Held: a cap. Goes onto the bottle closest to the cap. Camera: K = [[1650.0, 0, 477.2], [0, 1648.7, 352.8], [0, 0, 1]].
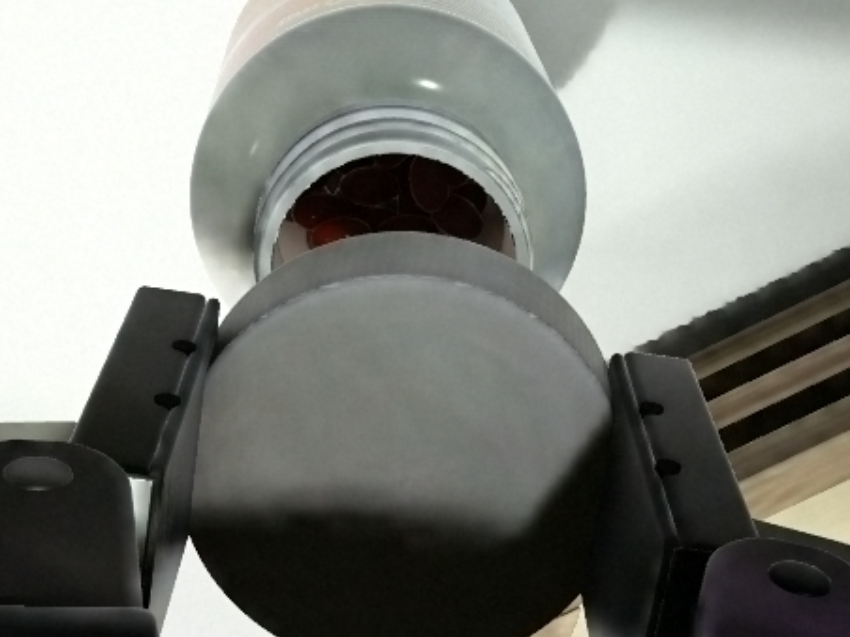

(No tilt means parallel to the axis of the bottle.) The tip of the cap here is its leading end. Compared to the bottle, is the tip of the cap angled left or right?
Right.
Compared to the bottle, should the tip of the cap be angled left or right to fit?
Left.
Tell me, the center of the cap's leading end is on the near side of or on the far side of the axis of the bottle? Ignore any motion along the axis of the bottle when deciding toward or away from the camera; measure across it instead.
Near side
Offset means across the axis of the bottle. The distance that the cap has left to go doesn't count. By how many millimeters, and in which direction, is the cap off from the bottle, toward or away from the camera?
5.5 mm toward the camera
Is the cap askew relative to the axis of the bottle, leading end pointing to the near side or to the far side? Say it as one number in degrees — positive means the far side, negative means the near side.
1
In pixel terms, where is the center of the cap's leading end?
(404, 431)
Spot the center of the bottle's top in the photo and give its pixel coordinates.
(395, 271)
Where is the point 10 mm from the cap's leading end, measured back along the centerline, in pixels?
(401, 481)
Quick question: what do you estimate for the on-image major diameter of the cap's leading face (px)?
426 px
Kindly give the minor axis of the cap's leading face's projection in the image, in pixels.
381 px
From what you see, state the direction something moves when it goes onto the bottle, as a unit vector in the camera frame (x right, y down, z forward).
[-0.08, -0.40, 0.91]
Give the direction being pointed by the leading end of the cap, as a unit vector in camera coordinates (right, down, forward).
[-0.02, -0.40, 0.92]
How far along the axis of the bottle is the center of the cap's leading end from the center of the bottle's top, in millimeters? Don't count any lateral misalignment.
56.7 mm
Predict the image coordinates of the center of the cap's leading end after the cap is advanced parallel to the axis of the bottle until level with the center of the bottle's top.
(388, 231)
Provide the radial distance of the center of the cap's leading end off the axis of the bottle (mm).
5.5 mm
